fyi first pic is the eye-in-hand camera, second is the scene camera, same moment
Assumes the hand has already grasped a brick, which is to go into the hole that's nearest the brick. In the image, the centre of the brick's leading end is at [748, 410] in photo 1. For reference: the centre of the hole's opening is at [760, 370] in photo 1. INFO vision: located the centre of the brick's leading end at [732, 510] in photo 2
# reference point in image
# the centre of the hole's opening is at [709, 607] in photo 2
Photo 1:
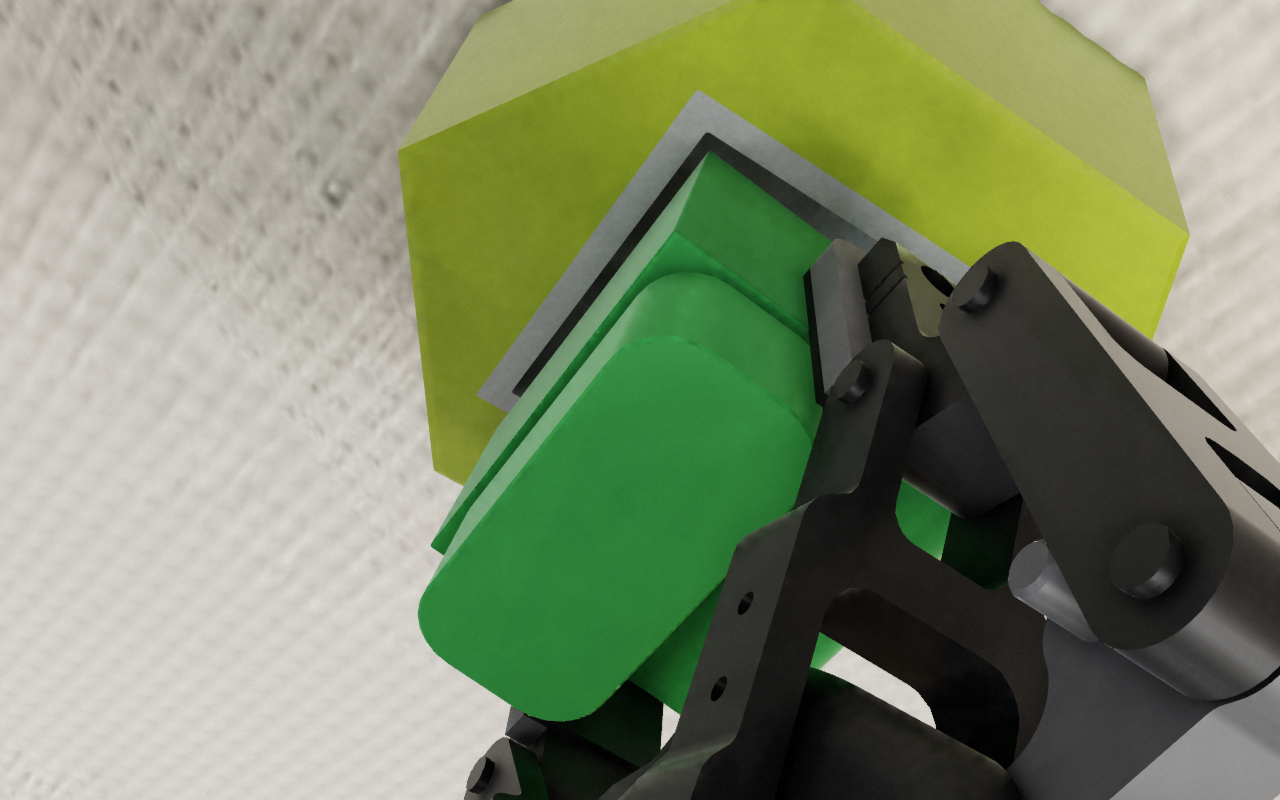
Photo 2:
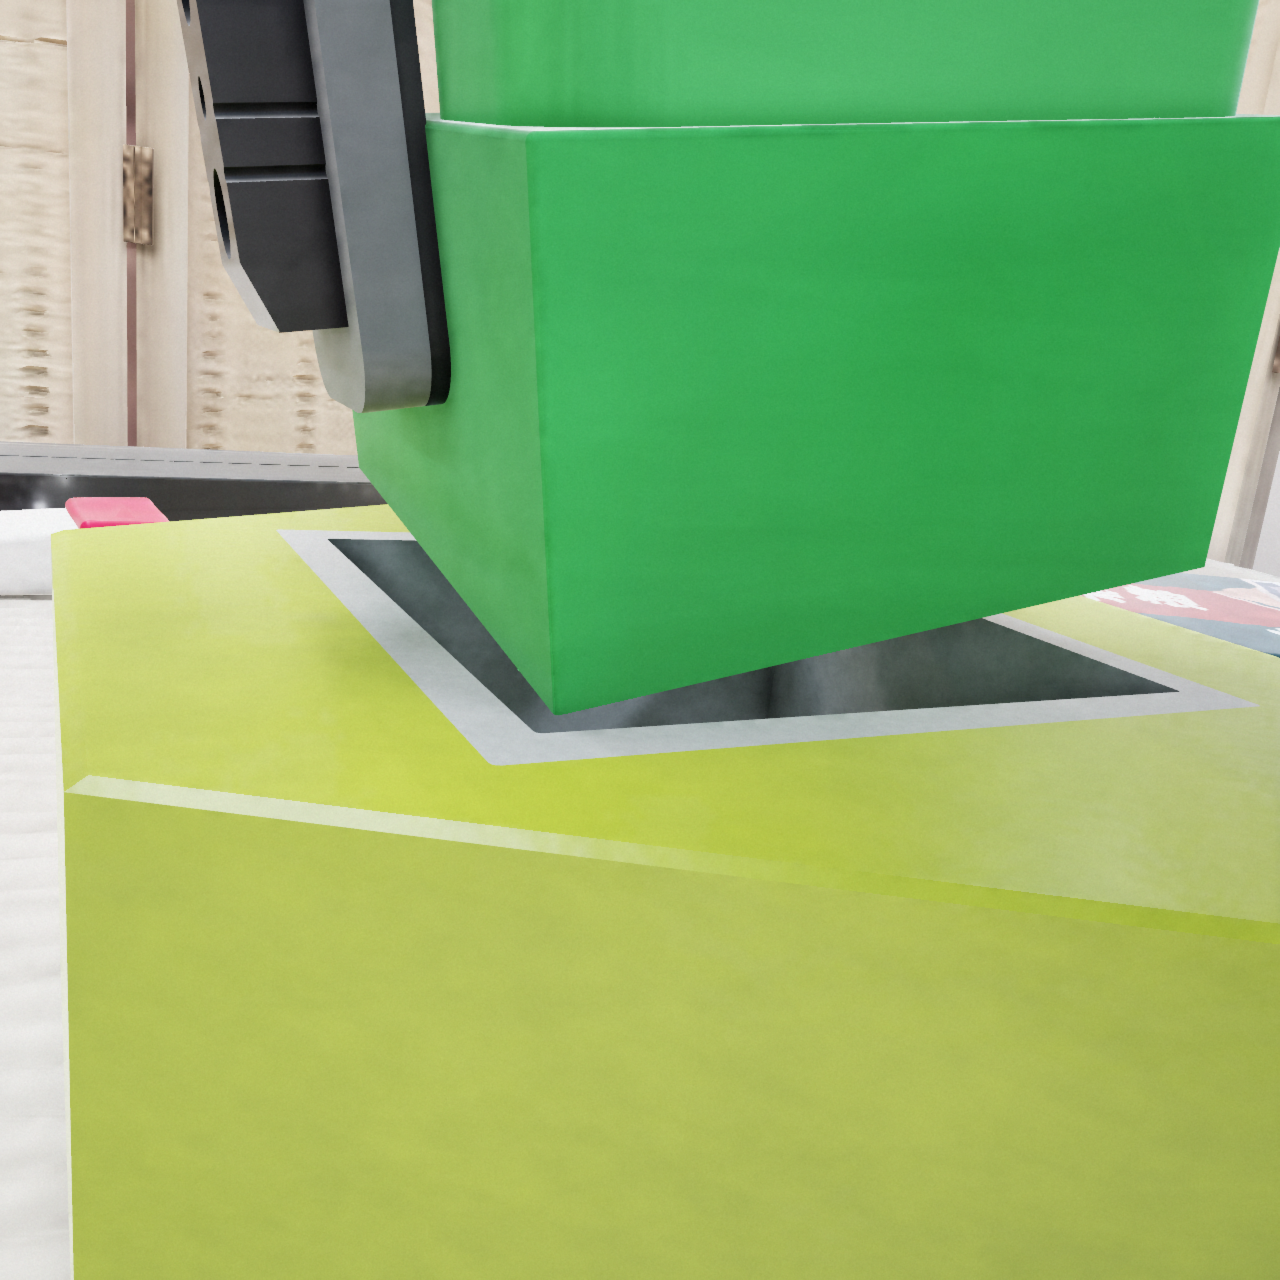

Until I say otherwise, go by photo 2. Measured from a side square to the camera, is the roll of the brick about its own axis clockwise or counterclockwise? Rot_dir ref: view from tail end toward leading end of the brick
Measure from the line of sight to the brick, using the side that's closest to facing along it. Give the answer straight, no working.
Counterclockwise

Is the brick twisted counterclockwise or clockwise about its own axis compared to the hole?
Clockwise

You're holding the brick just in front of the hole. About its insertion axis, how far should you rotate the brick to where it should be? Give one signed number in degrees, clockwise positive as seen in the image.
-2°

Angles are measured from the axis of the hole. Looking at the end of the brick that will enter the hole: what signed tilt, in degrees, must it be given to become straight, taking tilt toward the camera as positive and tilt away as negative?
12°

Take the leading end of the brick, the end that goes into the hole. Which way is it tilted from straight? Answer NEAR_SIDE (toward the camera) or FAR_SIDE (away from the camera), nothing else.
FAR_SIDE

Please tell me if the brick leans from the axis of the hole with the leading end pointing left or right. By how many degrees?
Right, 5°

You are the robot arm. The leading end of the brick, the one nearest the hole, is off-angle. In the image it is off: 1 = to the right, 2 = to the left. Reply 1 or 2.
1

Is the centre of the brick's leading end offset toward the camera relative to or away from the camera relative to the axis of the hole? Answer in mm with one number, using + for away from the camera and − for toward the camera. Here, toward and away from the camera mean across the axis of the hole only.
0
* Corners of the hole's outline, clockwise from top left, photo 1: [706, 131], [1042, 347], [803, 556], [509, 391]
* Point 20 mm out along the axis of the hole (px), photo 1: [749, 449]
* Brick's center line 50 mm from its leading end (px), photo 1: [713, 585]
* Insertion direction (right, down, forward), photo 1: [0.16, -0.64, 0.75]
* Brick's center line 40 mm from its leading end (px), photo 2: [747, 72]
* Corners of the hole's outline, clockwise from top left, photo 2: [325, 538], [790, 547], [1183, 692], [535, 733]
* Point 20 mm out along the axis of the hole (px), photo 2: [734, 413]
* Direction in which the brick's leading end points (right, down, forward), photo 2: [0.00, 0.90, 0.44]
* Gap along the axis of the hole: 10 mm
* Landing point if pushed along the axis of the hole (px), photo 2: [719, 609]
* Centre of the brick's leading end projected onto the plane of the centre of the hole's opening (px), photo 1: [754, 371]

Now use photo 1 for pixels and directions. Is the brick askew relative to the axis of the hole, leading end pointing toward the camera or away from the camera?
Away

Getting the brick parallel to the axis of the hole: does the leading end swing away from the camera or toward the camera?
Toward
